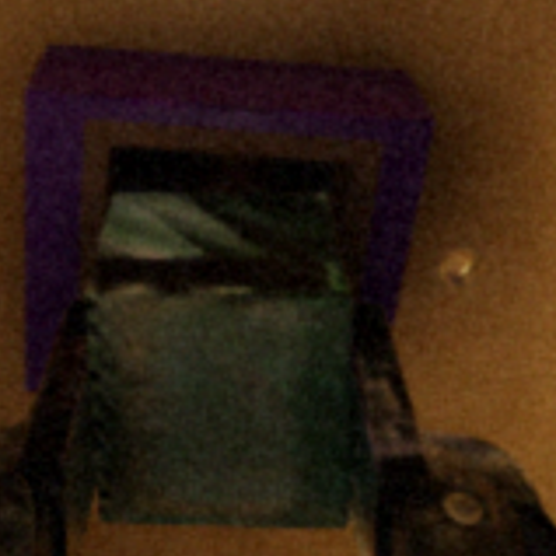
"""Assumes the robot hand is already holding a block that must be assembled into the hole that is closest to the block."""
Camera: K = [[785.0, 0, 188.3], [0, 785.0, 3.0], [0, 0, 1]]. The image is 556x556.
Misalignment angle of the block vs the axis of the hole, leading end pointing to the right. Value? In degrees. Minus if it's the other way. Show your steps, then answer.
Leading end at [223, 294]
20 mm back along its center line: [222, 370]
If it were straight, that would be at [225, 383]
The difference has a component of 2.7 px to the left
At about 6.46 px/mm, that's 2.7 / 6.46 = 0.4 mm
Its rear end leans asin(0.4 / 20) = 1° that way, so its leading end points to the right
Final answer: +1
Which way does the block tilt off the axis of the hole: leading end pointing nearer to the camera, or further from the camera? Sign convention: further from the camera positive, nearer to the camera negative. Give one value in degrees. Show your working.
Leading end at [223, 294]
20 mm back along its center line: [222, 370]
If it were straight, that would be at [225, 383]
The difference has a component of 12.0 px nearer to the camera
At about 4.98 px/mm, that's 12.0 / 4.98 = 2.4 mm
Its rear end leans asin(2.4 / 20) = 7° that way, so its leading end points further from the camera
Final answer: +7
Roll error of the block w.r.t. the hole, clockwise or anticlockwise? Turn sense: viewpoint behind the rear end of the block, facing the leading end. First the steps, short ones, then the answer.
Across its leading end, its midline runs from [118, 293] to [329, 294]
Matched to the hole, that would run from [118, 283] to [328, 304]
So it's rolled about 6° anticlockwise
Final answer: Anticlockwise
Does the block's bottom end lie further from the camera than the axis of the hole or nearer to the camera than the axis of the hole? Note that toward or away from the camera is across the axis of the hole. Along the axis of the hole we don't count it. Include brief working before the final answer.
Leading end at [223, 294], hole at [222, 263]
Gap along the axis ≈ 5.1 mm
Pushed straight in, it lands at [222, 274]
Its miss has a component of 11.3 px further from the camera
Scale that way ≈ 4.44 px/mm
Offset = 11.3 / 4.44 = 2.5 mm
Final answer: Further
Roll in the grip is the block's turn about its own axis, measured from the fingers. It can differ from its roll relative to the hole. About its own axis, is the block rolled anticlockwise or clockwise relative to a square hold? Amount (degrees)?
Anticlockwise, 1°
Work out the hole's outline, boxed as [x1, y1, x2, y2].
[99, 144, 359, 369]
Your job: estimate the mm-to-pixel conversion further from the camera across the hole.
4.5
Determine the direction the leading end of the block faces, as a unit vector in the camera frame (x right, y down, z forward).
[0.05, -0.23, 0.97]
